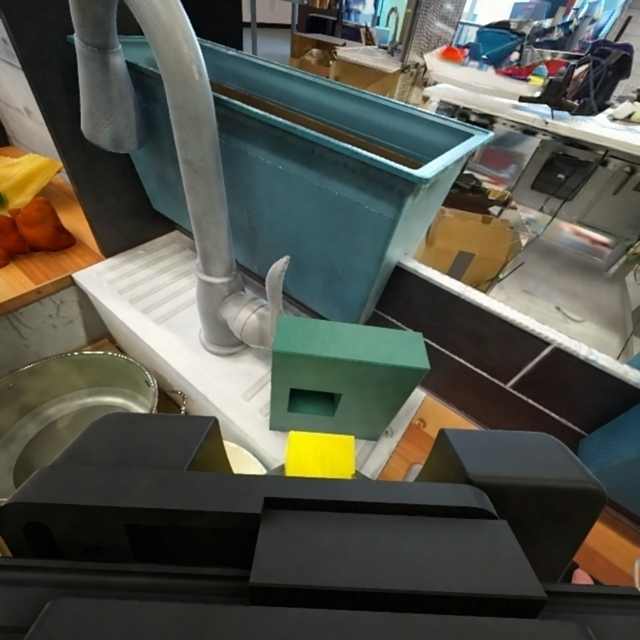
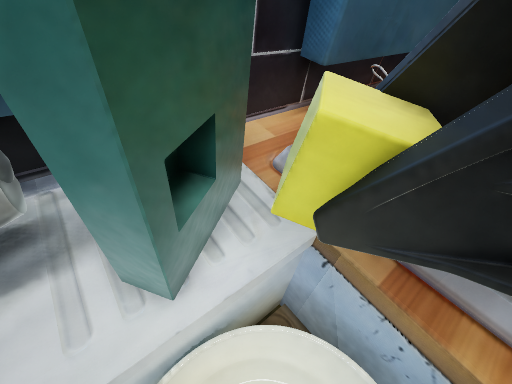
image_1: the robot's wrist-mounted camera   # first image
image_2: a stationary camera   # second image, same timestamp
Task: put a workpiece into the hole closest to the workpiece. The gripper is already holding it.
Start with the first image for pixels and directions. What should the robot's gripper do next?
Swing the workpiece's back end 9 deg closer to the camera, pivoting on its leading end. Move the workpiece 3 mm left and 20 mm farther from the camera. Then guide it straight in.
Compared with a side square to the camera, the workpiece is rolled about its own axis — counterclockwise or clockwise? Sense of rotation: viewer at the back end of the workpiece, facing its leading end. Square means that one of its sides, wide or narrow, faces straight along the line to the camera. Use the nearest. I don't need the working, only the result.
clockwise
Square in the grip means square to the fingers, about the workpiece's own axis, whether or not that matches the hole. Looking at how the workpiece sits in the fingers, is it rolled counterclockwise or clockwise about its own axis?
clockwise
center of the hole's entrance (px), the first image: (313, 403)
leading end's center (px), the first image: (317, 440)
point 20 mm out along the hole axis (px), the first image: (311, 436)
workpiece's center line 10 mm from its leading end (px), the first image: (316, 463)
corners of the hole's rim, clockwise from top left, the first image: (290, 387), (342, 393), (333, 417), (286, 412)
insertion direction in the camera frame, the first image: [0.05, -0.73, 0.68]
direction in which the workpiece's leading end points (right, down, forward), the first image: [0.04, -0.82, 0.57]
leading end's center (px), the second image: (297, 140)
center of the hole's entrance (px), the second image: (197, 172)
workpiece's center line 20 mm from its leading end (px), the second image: (369, 168)
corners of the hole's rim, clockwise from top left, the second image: (163, 159), (215, 112), (216, 179), (178, 232)
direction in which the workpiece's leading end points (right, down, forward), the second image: [-0.93, -0.36, 0.02]
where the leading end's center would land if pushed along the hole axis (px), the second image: (194, 114)
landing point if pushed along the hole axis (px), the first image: (320, 386)
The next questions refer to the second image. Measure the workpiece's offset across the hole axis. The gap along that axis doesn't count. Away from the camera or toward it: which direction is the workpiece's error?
Toward the camera.
